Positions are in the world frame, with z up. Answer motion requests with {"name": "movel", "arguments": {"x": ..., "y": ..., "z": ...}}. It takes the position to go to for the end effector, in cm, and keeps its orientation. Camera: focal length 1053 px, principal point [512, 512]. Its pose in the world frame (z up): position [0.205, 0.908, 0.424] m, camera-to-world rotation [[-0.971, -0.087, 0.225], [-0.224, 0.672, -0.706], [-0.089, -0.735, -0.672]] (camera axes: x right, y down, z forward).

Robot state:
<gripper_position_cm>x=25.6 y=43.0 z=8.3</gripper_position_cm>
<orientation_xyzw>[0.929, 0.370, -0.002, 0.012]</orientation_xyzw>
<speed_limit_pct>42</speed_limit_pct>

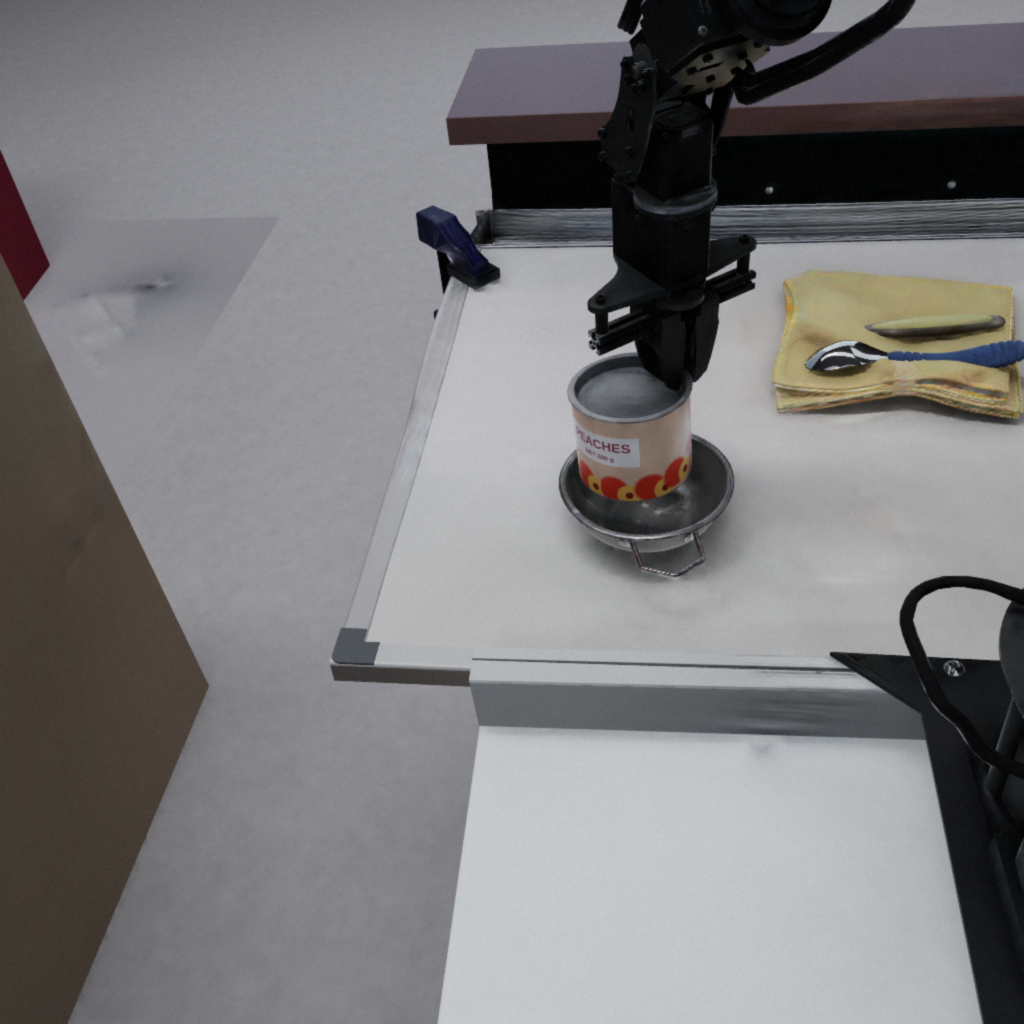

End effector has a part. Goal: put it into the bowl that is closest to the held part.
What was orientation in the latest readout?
[0.929, 0.370, -0.002, 0.012]
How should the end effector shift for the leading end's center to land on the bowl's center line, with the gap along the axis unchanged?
{"name": "movel", "arguments": {"x": 24.9, "y": 43.6, "z": 8.3}}
